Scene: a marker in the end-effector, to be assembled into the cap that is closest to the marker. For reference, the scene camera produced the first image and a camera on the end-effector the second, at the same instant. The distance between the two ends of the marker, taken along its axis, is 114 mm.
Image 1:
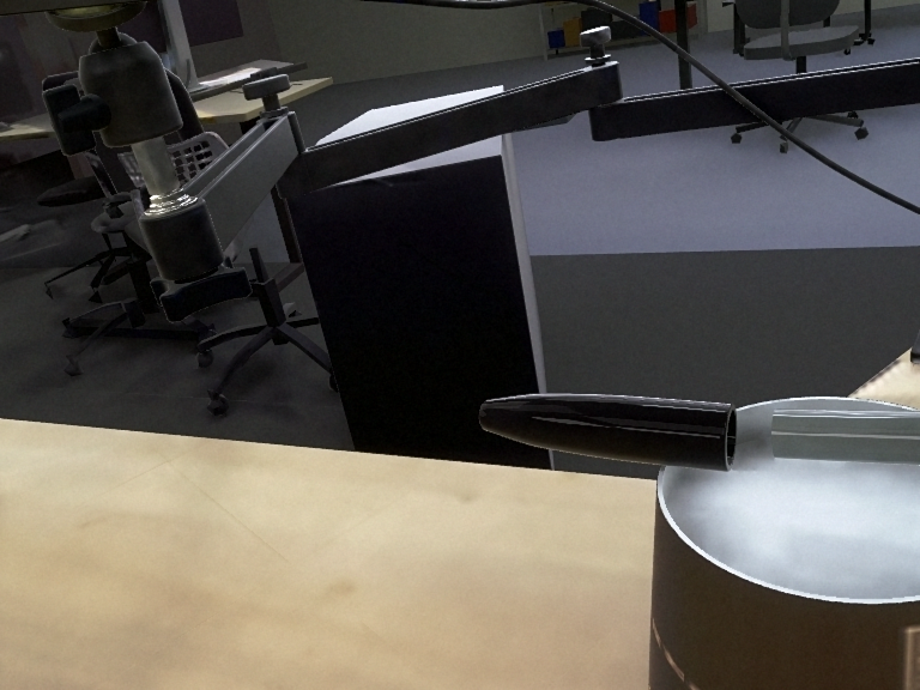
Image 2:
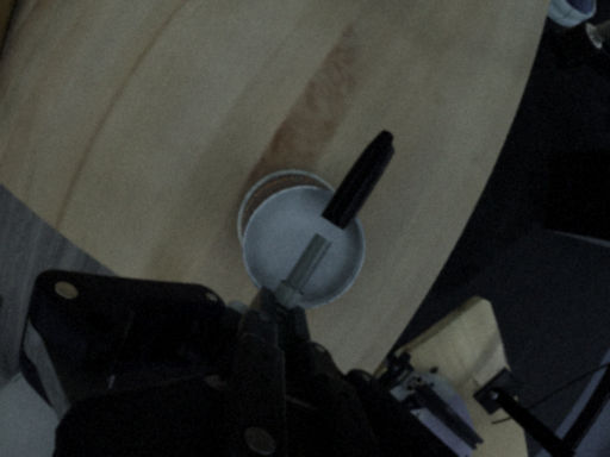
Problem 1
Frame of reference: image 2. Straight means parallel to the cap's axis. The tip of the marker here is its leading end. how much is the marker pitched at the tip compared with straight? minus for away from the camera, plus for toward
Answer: -5°
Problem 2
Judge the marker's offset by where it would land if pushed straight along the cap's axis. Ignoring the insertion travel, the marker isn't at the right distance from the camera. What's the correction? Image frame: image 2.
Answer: Move it farther from the camera.
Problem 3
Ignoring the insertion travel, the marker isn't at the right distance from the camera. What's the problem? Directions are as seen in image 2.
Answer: It's too close to the camera.
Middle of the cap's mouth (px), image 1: (731, 437)
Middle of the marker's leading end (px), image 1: (775, 433)
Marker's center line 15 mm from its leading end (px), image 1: (868, 436)
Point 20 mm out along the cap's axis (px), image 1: (850, 448)
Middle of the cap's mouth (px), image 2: (332, 223)
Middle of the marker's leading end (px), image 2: (324, 238)
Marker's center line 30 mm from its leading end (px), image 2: (288, 293)
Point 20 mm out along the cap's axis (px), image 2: (308, 259)
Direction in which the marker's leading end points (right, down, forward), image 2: [0.54, -0.84, 0.02]
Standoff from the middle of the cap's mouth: 7.7 mm
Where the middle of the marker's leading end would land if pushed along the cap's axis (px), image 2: (333, 223)
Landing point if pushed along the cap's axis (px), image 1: (731, 429)
